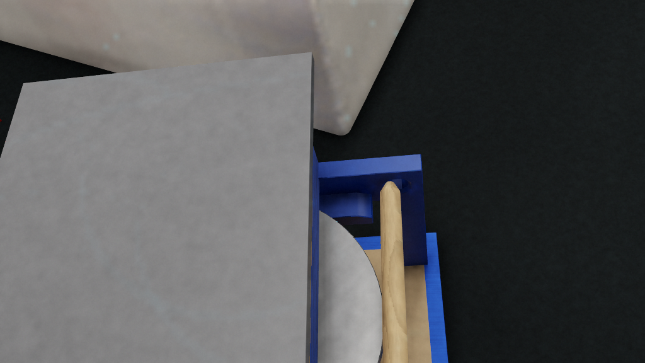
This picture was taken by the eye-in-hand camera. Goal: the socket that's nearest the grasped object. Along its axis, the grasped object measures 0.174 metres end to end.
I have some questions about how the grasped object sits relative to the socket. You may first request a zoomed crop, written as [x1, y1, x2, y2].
[330, 150, 460, 280]
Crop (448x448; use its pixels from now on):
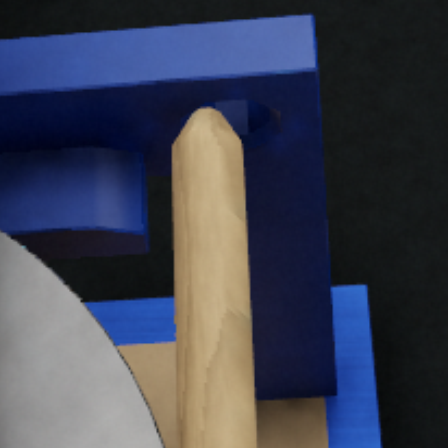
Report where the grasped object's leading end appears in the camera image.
x=206, y=116
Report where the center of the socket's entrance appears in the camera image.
x=231, y=125
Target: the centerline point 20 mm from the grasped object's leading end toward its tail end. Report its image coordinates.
x=210, y=246
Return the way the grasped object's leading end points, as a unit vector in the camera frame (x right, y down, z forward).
[0.05, -0.72, 0.69]
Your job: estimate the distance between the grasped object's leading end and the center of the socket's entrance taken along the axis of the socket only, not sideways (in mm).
2.6
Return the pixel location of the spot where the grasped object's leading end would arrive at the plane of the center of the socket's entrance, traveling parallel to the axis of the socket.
x=205, y=97
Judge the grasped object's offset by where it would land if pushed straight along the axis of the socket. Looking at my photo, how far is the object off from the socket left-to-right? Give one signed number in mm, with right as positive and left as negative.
-2.8 mm
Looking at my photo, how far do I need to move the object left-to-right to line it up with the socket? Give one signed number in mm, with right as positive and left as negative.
+2.8 mm
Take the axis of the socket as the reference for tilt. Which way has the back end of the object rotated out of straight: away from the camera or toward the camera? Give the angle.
Toward the camera, 14°
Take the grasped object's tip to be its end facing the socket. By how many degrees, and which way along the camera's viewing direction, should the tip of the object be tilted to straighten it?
14° toward the camera
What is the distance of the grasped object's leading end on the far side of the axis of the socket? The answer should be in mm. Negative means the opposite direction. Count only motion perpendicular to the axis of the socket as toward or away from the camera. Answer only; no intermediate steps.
-7.1
